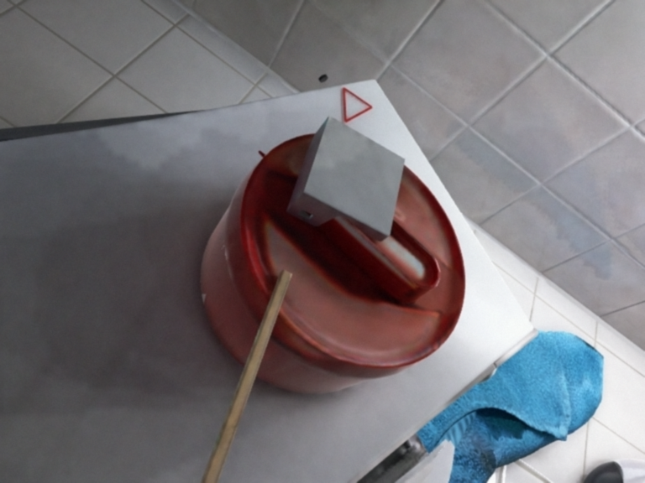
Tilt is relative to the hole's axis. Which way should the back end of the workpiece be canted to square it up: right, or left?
It should be canted right.
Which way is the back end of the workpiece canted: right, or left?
It's canted left.
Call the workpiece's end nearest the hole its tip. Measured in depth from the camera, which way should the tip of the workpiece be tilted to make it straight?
Toward the camera
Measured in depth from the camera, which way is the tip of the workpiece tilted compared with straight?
Away from the camera
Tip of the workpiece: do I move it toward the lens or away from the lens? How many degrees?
Toward the lens, 5°
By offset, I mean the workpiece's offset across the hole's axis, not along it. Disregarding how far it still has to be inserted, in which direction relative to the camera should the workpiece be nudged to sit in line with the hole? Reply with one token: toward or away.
toward
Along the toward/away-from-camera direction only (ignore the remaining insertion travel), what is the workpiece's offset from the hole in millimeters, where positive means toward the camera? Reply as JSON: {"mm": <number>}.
{"mm": -1.8}
